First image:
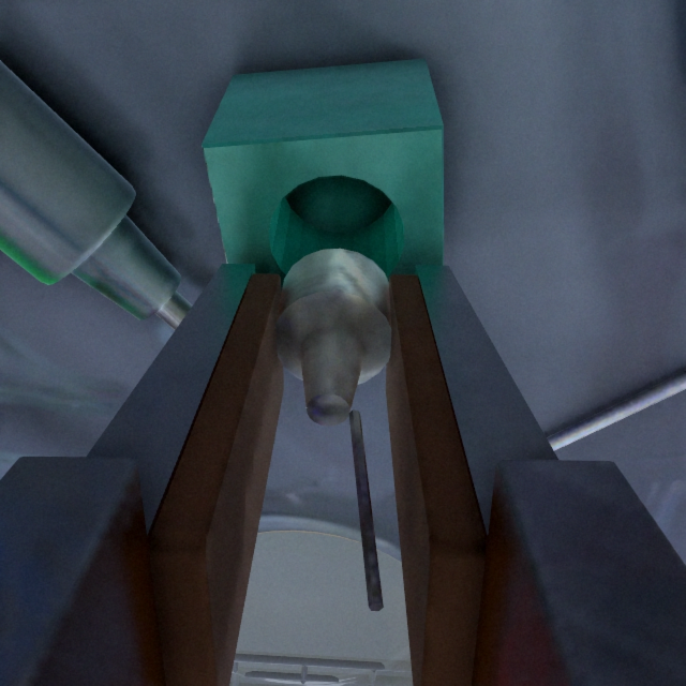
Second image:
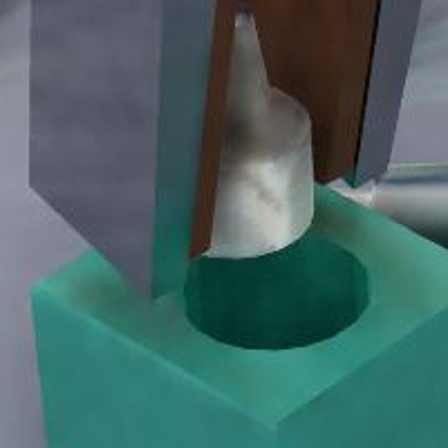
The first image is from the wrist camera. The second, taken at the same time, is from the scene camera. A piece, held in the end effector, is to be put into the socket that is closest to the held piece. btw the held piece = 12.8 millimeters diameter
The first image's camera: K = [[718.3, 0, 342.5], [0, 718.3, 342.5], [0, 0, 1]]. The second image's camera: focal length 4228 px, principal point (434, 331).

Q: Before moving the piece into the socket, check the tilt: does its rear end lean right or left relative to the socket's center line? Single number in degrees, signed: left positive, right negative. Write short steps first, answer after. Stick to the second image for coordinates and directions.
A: Leading end at (236, 213)
10 mm back along its center line: (231, 114)
If it were straight, that would be at (229, 114)
The difference has a component of 2.1 px right
At about 12.16 px/mm, that's 2.1 / 12.16 = 0.2 mm
Its rear end leans asin(0.2 / 10) = 1° that way, so its leading end points left
=> -1

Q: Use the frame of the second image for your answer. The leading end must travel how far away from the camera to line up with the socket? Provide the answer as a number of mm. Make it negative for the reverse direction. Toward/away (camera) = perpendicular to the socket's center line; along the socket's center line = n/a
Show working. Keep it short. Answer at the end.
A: The second image: leading end at (236, 213), socket at (275, 291)
The first image: leading end at (336, 297), socket at (336, 239)
Let g be the gap along the axis, d the offset away from the second image's camera, and s the offset to the right in the second image
s ≈ -2.8 mm
In the second image it looks 6.7 mm out along the axis: 0.8 g + 0.6 d = 6.7
In the first image it looks 0.3 mm across the axis (right is positive): -0.58 d - 0.82 s = 0.3
Solving: g = 5.8 mm, d = 3.4 mm
=> -3.4

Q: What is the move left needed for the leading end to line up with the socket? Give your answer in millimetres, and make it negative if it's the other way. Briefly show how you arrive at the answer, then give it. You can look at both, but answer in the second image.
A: Leading end at (236, 213), socket at (275, 291)
Gap along the axis ≈ 5.8 mm
Pushed straight in, it lands at (240, 268)
Its miss has a component of 33.4 px left
Scale that way ≈ 11.87 px/mm
Offset = 33.4 / 11.87 = 2.8 mm
=> -2.8
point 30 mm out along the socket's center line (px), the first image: (328, 406)
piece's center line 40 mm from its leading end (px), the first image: (314, 597)
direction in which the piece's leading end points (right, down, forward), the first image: [0.03, -0.59, 0.80]
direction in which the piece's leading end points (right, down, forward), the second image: [0.01, 0.80, 0.61]
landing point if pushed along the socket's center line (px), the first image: (337, 271)
